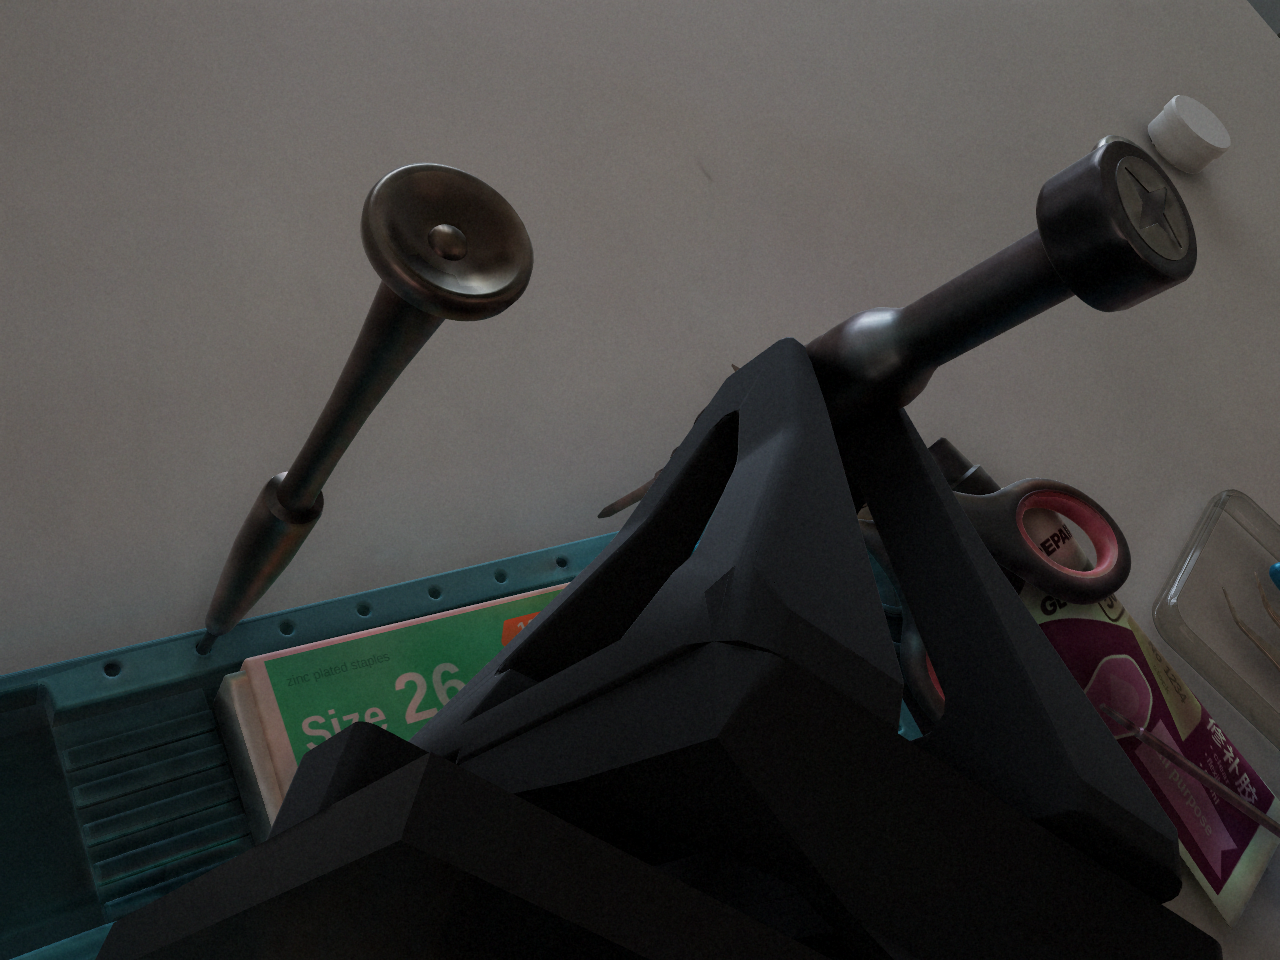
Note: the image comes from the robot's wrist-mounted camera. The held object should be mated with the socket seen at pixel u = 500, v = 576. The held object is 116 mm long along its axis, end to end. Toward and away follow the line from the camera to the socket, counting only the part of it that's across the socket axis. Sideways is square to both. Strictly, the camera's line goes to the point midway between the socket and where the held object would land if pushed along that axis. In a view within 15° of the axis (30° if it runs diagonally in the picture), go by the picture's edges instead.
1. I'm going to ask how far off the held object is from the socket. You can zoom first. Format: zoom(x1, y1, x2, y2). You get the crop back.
zoom(450, 440, 670, 660)
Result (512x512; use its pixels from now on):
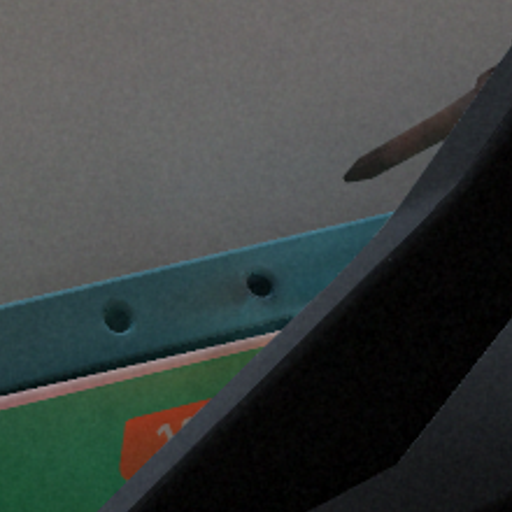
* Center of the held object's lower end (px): [346, 178]
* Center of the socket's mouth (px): [118, 318]
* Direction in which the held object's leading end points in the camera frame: [-0.56, 0.32, 0.76]

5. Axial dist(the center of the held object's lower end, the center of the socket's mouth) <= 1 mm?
No
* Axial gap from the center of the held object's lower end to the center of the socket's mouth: 30.8 mm
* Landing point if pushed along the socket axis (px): [206, 346]
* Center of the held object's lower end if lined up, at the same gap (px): [251, 145]

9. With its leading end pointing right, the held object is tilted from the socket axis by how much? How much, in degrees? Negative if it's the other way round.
-13

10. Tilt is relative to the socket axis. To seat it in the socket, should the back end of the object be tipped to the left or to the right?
left

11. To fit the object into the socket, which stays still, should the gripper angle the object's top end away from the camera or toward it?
Angle the top end 4 degrees away from the camera.

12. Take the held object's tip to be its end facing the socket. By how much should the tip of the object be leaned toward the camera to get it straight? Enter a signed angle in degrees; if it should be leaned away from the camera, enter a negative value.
4°

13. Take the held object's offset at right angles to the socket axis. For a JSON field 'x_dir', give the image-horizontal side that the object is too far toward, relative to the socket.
right

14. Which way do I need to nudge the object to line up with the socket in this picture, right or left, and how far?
Left, 7.6 mm
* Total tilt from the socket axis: 13°
